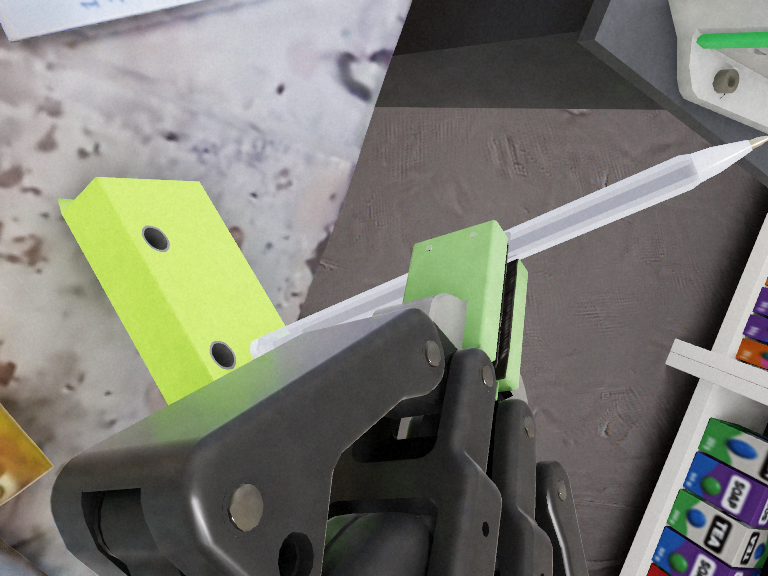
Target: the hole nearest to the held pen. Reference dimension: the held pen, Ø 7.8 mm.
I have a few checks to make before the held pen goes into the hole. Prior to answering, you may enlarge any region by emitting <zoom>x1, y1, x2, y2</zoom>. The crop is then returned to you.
<zoom>170, 260, 340, 430</zoom>
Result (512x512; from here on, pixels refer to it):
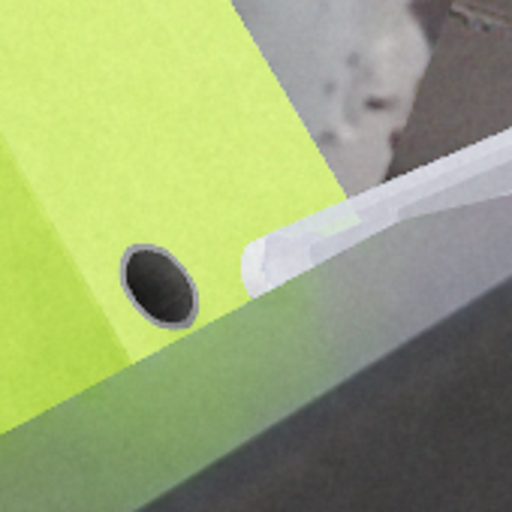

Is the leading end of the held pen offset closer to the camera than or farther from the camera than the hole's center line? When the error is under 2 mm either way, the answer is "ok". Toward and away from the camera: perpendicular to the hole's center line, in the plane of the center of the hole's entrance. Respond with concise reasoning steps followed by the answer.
Leading end at [263, 279], hole at [159, 286]
Gap along the axis ≈ 13.6 mm
Pushed straight in, it lands at [174, 344]
Its miss has a component of 23.8 px closer to the camera
Scale that way ≈ 6.44 px/mm
Offset = 23.8 / 6.44 = 3.7 mm
So: Closer

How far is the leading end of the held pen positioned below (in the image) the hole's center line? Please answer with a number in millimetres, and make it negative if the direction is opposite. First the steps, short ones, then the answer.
Leading end at [263, 279], hole at [159, 286]
Gap along the axis ≈ 13.6 mm
Pushed straight in, it lands at [174, 344]
Its miss has a component of 55.8 px down in the image
Scale that way ≈ 9.82 px/mm
Offset = 55.8 / 9.82 = 5.7 mm
So: +5.7

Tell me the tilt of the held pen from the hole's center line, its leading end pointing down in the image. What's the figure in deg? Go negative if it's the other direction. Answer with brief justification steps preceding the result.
Leading end at [263, 279]
20 mm back along its center line: [423, 211]
If it were straight, that would be at [404, 176]
The difference has a component of 40.2 px down in the image
At about 10.63 px/mm, that's 40.2 / 10.63 = 3.8 mm
Its rear end leans asin(3.8 / 20) = 11° that way, so its leading end points up in the image
So: -11

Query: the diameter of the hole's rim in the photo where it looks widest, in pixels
86 px

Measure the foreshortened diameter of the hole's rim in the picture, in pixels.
54 px

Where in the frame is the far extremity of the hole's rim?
[181, 270]

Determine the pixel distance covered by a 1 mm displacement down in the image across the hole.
9.7

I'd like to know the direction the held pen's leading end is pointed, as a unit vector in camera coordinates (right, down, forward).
[-0.84, 0.36, 0.42]

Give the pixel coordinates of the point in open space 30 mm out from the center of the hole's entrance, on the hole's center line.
[358, 135]

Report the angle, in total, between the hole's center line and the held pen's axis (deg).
11°
